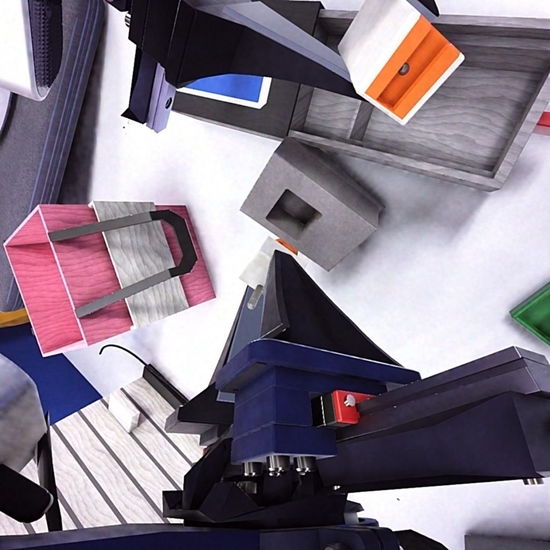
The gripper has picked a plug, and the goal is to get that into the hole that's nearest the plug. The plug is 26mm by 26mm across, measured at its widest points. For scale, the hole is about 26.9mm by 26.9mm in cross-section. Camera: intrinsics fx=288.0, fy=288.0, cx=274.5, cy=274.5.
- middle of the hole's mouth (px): [292, 216]
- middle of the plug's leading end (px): [279, 255]
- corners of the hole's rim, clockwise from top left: [286, 187], [323, 214], [298, 242], [264, 218]
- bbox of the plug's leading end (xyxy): [258, 235, 301, 273]
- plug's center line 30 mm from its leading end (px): [261, 291]
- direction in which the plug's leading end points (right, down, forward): [0.30, -0.64, 0.71]
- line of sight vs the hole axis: 33 degrees
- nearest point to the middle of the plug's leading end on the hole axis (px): [279, 244]
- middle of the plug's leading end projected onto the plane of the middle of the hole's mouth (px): [291, 226]
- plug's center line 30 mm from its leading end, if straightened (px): [262, 292]
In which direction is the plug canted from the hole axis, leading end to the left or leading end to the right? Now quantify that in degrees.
right, 1 degree
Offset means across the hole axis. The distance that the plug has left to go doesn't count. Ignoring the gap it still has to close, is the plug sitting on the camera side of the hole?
No
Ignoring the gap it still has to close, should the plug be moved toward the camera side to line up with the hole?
Yes
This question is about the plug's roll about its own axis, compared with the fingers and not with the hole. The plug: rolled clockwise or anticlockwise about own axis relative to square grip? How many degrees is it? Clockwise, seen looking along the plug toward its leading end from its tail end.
clockwise, 2 degrees
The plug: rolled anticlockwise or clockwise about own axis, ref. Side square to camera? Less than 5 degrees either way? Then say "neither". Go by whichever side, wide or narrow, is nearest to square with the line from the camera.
clockwise
